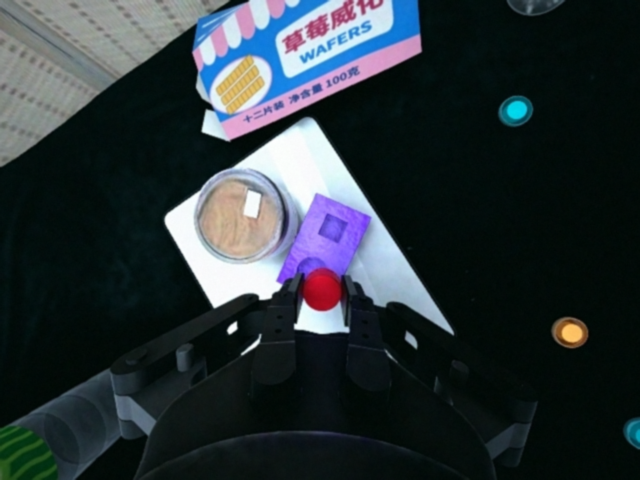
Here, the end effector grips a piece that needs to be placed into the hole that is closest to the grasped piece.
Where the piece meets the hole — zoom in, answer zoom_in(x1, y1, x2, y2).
zoom_in(290, 240, 390, 340)
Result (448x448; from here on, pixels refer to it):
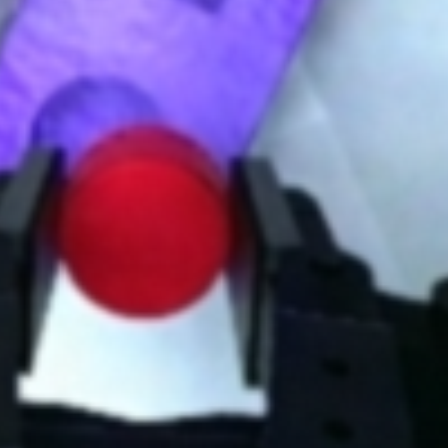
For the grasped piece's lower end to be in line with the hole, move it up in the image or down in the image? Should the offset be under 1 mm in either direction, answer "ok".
up
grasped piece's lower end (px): (145, 204)
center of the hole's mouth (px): (99, 147)
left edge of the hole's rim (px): (27, 146)
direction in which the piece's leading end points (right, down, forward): [0.03, -0.18, 0.98]
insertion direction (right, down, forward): [0.11, -0.01, 0.99]
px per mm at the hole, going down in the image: 4.4
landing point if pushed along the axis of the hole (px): (161, 163)
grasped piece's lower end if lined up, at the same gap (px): (68, 184)
